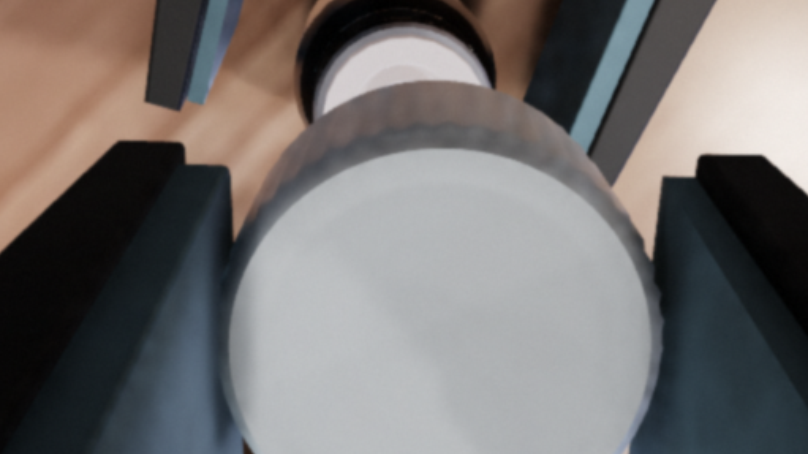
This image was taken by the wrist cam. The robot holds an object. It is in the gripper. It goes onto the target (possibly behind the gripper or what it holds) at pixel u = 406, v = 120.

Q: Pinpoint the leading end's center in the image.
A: (433, 265)
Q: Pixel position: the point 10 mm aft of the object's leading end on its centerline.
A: (437, 316)
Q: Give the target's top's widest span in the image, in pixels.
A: 166
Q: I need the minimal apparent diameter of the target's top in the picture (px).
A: 161
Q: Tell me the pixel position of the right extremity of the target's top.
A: (489, 119)
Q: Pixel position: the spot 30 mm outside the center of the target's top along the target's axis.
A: (429, 203)
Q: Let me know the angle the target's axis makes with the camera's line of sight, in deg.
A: 12.3
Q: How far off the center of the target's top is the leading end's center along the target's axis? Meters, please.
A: Unclear from nearly end-on: roughly 0.028 to 0.040 m. A side view would settle it.
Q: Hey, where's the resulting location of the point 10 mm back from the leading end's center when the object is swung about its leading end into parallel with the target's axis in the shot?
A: (446, 318)
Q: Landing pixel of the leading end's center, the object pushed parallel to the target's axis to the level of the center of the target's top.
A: (406, 155)
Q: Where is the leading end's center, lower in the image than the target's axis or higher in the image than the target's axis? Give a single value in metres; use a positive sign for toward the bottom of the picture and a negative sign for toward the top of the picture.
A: 0.004
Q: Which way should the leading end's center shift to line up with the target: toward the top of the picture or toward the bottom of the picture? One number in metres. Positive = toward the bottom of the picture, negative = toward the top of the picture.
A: -0.004
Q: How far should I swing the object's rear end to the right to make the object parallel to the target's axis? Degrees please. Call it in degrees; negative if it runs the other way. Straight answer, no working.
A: 3.3
